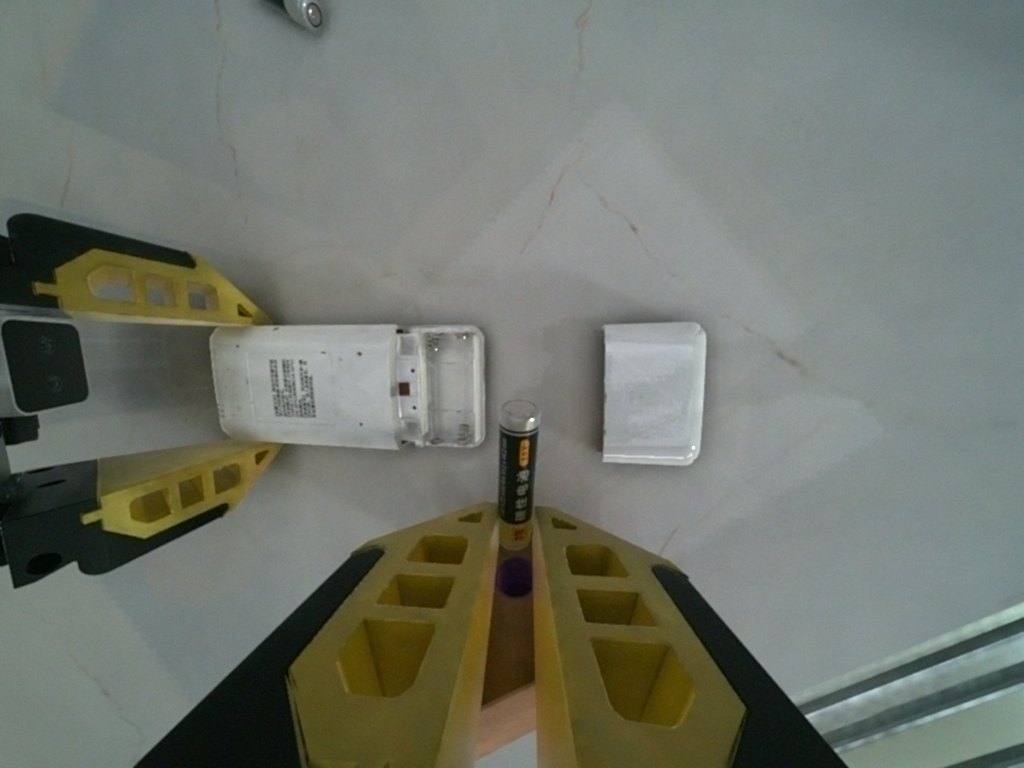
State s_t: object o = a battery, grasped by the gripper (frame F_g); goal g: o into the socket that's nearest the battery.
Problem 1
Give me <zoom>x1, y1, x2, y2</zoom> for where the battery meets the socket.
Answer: <zoom>390, 400, 640, 650</zoom>
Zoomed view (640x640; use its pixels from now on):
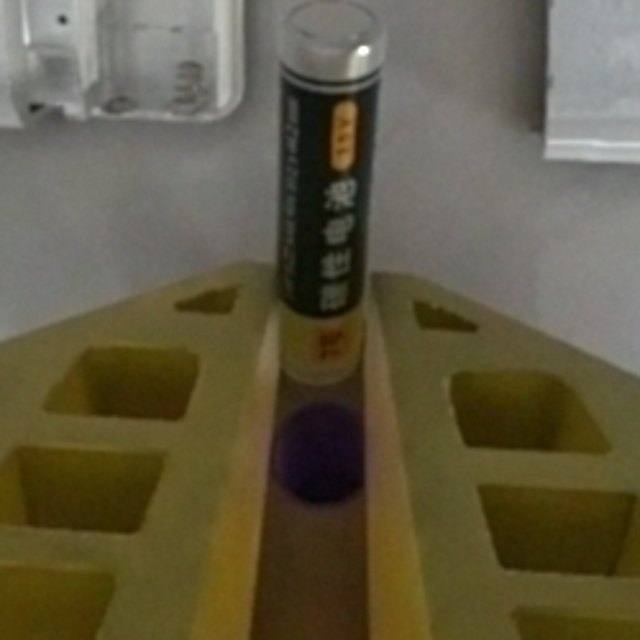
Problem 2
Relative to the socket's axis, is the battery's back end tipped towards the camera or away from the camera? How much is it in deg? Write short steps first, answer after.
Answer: Leading end at (317,355)
30 mm back along its center line: (326,145)
If it were straight, that would be at (293,160)
The difference has a component of 12.6 px away from the camera
At about 6.81 px/mm, that's 12.6 / 6.81 = 1.9 mm
Its back end leans asin(1.9 / 30) = 4° that way, so its leading end points towards the camera
Answer: 4° away
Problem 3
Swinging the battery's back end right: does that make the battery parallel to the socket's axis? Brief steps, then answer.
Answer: Leading end at (317,355)
30 mm back along its center line: (326,145)
If it were straight, that would be at (293,160)
The difference has a component of 35.1 px right
At about 9.95 px/mm, that's 35.1 / 9.95 = 3.5 mm
Its back end leans asin(3.5 / 30) = 7° that way, so its leading end points left
Answer: no
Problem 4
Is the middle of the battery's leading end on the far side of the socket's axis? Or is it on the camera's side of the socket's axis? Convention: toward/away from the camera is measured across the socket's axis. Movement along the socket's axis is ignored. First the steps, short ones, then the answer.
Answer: Leading end at (317,355), socket at (322,452)
Gap along the axis ≈ 16.3 mm
Pushed straight in, it lands at (327,438)
Its miss has a component of 13.1 px away from the camera
Scale that way ≈ 8.06 px/mm
Offset = 13.1 / 8.06 = 1.6 mm
Answer: far side
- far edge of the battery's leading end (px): (312,320)
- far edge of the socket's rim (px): (317,405)
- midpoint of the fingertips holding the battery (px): (320,293)
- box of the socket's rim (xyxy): [274, 405, 371, 505]
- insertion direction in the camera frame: [0.08, 0.88, 0.46]
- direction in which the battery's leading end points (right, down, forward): [-0.03, 0.92, 0.40]
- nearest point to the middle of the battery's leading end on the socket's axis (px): (312,369)
